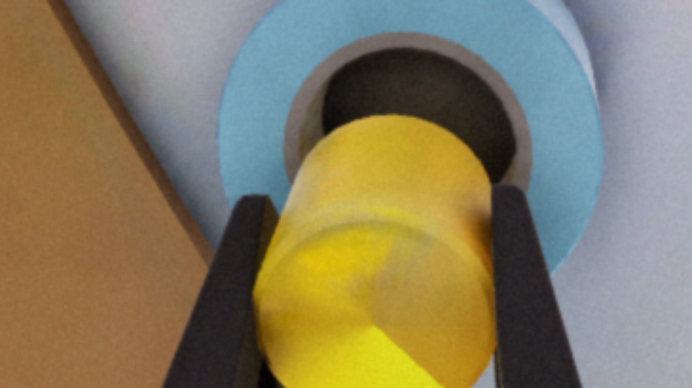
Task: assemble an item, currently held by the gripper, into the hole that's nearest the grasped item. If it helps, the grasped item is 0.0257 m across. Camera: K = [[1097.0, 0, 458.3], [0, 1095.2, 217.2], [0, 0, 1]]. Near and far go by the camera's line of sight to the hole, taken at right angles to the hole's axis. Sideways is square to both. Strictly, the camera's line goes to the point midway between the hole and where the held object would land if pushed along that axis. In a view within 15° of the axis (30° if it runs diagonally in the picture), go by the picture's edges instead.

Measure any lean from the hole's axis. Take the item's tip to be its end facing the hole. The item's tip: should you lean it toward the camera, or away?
away
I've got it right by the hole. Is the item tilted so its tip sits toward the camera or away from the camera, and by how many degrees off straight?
Tip toward the camera, 2°
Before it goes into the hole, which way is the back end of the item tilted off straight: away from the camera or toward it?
The back end is tilted 2° away from the camera.
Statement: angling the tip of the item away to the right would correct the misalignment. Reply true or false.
true
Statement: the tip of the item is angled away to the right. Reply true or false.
false
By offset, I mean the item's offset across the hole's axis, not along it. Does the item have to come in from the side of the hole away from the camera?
Yes
